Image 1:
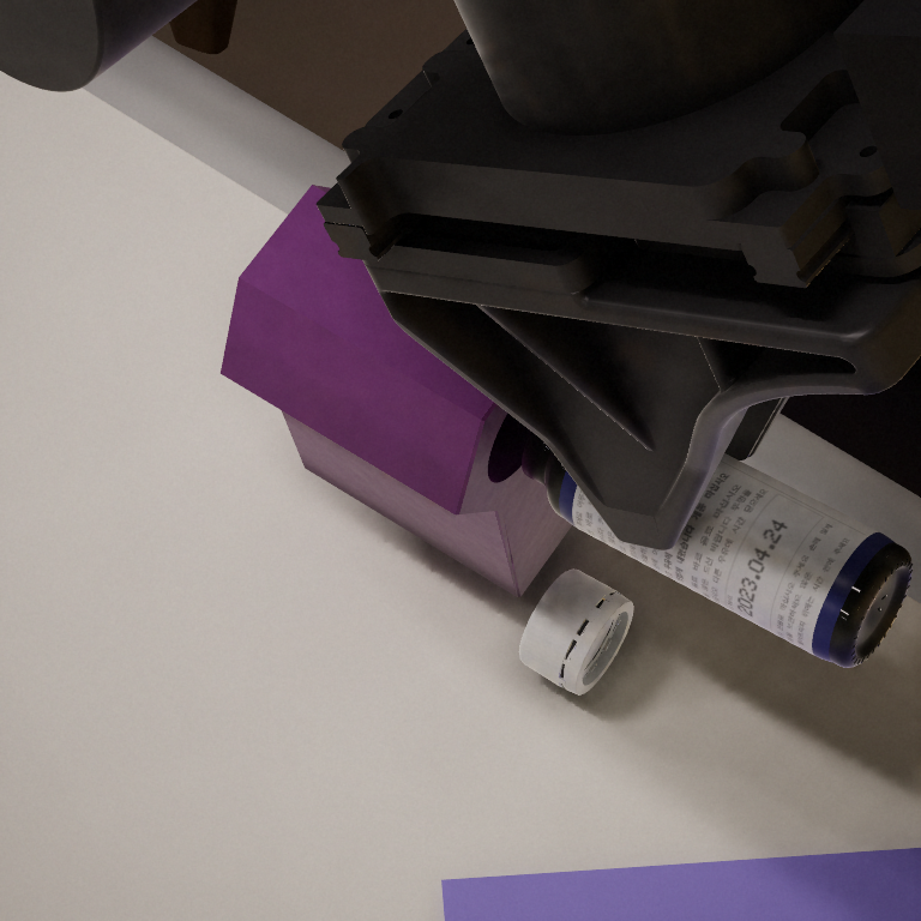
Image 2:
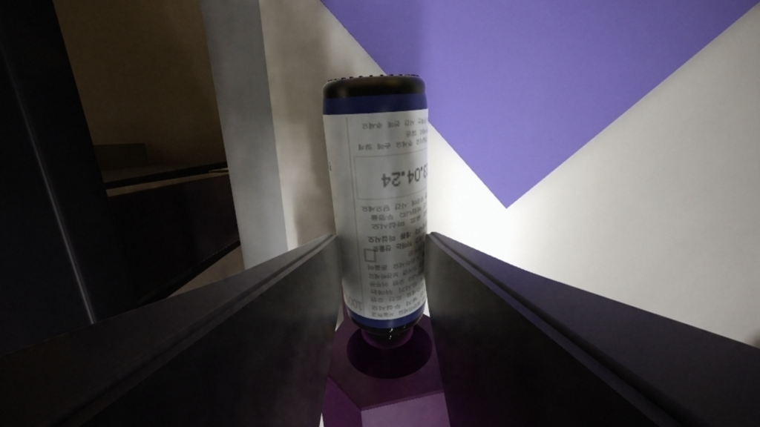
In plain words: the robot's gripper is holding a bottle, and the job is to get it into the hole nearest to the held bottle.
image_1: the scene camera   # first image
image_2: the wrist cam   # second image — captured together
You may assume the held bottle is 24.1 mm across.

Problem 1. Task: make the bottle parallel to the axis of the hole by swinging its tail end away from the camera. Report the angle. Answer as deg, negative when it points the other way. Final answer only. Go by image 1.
6
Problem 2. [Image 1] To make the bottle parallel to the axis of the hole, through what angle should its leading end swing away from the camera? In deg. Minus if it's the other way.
-6
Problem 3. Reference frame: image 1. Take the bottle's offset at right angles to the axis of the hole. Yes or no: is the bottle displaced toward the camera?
No
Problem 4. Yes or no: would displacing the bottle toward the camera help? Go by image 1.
Yes
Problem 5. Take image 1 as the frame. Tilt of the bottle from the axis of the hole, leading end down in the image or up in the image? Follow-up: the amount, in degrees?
down, 3°
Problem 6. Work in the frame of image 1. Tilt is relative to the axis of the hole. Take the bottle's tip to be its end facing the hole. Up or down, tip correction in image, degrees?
Up 3°
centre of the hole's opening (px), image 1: (528, 420)
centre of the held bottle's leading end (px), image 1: (547, 437)
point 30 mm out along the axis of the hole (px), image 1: (667, 501)
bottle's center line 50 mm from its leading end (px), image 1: (781, 559)
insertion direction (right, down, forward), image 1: [-0.82, -0.49, 0.31]
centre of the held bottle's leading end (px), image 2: (387, 328)
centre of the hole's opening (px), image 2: (389, 344)
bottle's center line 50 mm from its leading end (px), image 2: (378, 169)
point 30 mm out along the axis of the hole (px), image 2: (383, 253)
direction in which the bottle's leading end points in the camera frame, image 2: [0.05, 0.93, 0.36]
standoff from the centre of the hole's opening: 4.0 mm
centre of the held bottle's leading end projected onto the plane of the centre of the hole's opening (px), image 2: (387, 339)
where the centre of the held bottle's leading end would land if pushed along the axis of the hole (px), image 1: (529, 426)
